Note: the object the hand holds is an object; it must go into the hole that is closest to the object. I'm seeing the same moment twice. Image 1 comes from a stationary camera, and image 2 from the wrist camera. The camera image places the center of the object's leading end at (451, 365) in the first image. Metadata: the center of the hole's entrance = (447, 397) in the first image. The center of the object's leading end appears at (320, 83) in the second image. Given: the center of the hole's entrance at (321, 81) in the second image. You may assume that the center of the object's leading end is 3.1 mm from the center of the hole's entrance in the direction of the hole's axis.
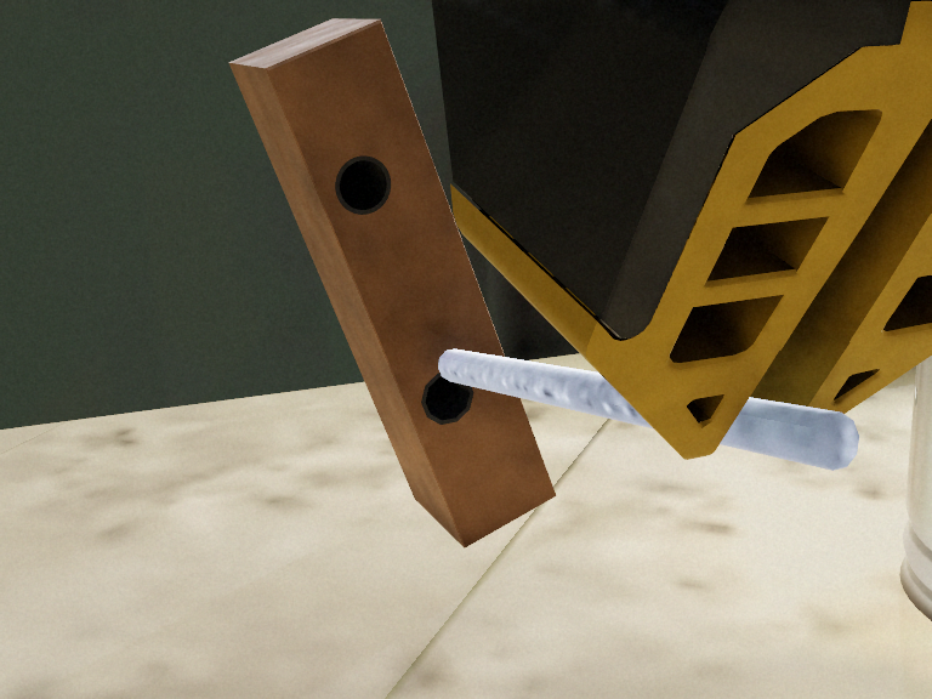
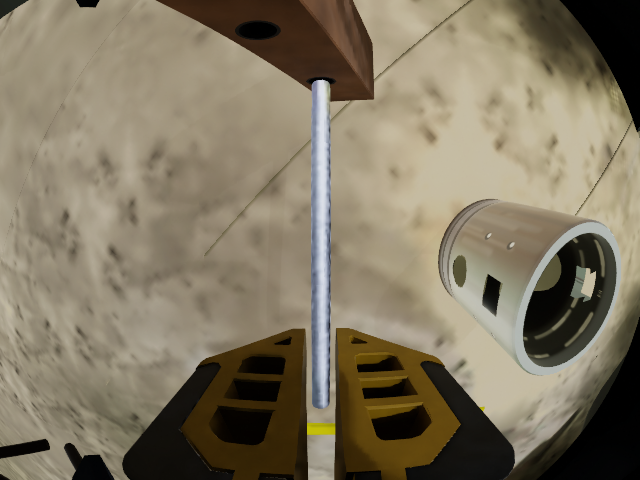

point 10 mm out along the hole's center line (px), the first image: (468, 412)
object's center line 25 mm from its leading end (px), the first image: (505, 375)
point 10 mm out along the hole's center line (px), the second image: (321, 106)
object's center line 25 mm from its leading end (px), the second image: (321, 151)
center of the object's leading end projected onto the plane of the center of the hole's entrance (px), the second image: (320, 74)
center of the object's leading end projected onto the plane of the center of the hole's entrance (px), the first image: (445, 360)

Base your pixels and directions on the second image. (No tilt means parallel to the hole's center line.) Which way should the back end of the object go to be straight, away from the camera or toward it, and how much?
Away from the camera, 11 degrees.

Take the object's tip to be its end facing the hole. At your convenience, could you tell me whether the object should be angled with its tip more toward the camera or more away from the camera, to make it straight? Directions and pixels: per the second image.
Toward

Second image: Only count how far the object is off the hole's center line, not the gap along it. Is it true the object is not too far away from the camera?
Yes

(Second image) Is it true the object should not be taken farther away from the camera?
No

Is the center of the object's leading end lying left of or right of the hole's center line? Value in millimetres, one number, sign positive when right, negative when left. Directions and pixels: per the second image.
-0.2
